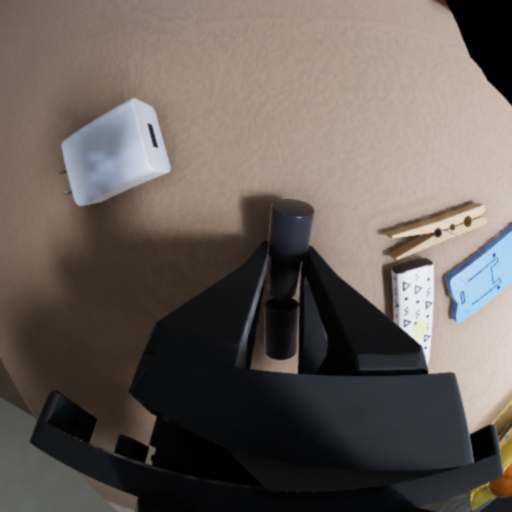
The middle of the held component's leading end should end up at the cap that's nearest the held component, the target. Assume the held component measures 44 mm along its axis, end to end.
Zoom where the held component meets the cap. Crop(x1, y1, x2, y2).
crop(210, 170, 360, 320)
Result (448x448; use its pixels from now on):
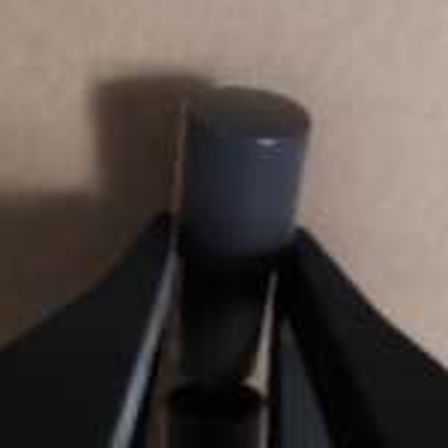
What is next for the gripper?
Tilt the held component's tail end 6° left and 17° farther from the camera, pivoting on its leading end. Then guide it straight in.
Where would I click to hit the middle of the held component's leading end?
[215, 359]
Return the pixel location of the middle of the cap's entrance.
[213, 399]
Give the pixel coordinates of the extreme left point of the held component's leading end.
[173, 355]
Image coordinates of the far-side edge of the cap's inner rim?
[213, 379]
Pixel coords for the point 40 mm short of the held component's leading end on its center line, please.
[245, 134]
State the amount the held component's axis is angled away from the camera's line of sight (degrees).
49°
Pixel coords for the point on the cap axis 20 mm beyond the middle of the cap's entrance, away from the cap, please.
[214, 285]
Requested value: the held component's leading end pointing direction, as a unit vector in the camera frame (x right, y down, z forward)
[-0.05, 0.83, 0.56]
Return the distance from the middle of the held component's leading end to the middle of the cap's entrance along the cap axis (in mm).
7.3 mm
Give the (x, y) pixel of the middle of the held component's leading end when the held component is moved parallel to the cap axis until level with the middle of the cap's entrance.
[214, 399]
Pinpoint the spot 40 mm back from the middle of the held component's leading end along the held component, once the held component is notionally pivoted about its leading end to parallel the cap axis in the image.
[214, 111]
